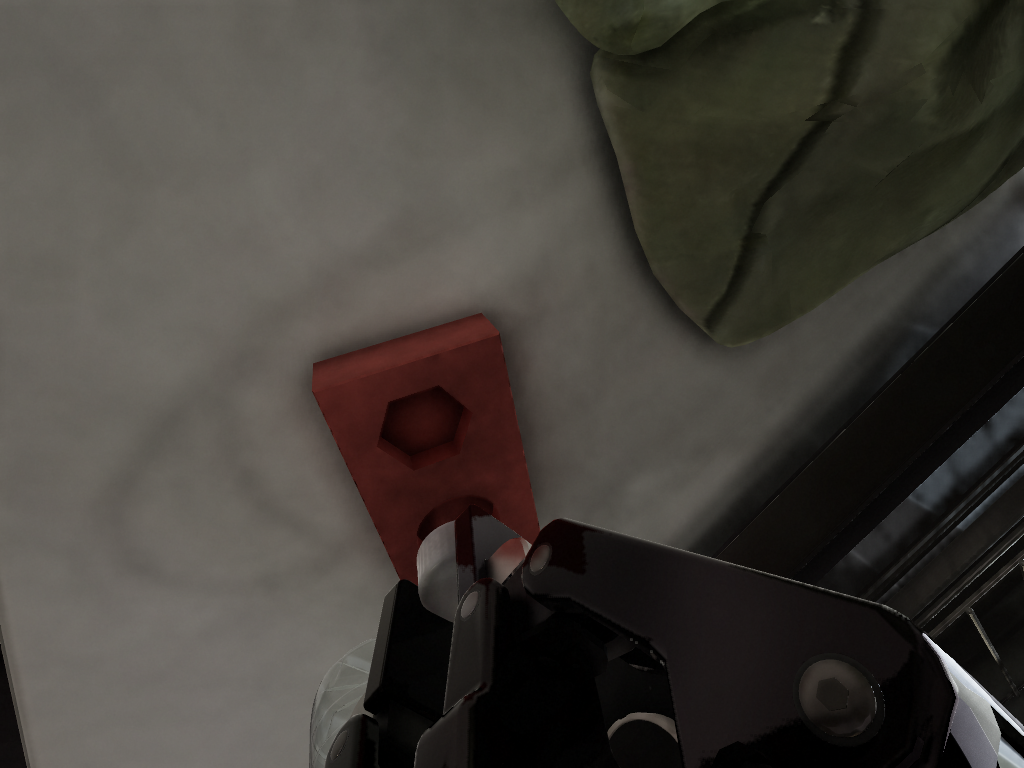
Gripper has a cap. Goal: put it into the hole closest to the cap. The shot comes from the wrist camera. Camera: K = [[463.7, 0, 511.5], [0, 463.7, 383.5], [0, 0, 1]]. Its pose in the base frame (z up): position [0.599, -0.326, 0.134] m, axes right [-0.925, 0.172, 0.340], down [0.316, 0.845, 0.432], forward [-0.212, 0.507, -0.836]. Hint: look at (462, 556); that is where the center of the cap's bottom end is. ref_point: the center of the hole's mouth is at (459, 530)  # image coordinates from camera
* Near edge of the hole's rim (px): (449, 499)
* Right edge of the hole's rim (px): (499, 513)
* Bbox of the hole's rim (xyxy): [416, 495, 500, 563]
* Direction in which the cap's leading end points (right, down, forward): [-0.20, -0.36, 0.91]
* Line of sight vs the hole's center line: 46°
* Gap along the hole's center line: 15.5 mm
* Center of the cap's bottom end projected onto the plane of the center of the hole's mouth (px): (450, 521)
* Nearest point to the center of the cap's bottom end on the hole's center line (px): (471, 565)
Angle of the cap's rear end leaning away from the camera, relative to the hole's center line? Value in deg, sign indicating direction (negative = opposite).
-7
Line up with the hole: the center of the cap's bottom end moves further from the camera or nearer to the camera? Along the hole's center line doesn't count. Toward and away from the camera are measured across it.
Further
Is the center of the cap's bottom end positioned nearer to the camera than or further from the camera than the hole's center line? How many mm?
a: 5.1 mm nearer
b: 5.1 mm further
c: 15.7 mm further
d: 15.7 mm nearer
a
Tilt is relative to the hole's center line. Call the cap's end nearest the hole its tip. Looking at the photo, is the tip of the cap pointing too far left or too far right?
It's pointing too far right.
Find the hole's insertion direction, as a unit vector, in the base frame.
[0.00, 0.00, -1.00]
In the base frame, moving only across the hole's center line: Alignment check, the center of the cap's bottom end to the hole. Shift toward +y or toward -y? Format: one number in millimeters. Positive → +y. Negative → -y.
+5.1
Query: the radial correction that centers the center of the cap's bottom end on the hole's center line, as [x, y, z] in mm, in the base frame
[-1.8, 5.1, 0.0]
